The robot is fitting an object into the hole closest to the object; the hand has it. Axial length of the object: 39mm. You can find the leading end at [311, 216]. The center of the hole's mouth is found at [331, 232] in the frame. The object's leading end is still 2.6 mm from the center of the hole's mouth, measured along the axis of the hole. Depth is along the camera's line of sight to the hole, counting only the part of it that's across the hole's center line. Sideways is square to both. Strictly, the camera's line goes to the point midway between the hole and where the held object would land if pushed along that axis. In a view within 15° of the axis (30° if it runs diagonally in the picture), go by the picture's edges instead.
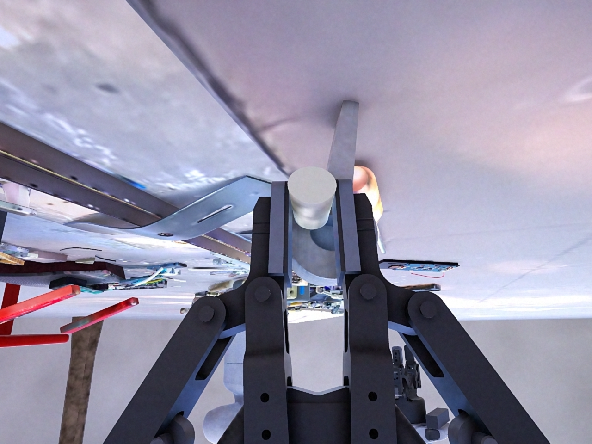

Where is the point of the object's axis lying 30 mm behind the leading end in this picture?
[312, 193]
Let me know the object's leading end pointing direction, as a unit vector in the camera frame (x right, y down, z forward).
[0.03, 0.28, 0.96]
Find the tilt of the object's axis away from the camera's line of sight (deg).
17 degrees
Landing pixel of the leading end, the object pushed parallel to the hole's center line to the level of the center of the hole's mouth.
[310, 218]
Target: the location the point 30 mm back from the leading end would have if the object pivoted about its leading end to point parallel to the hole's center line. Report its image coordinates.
[317, 193]
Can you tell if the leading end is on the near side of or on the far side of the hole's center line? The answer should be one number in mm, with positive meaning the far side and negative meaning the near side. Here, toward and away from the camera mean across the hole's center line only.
2.4
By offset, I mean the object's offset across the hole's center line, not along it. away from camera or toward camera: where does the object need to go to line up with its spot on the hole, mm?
toward camera, 2.4 mm
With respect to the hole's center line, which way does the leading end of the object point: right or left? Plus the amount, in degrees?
right, 4 degrees
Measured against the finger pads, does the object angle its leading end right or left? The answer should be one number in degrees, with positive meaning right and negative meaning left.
-1
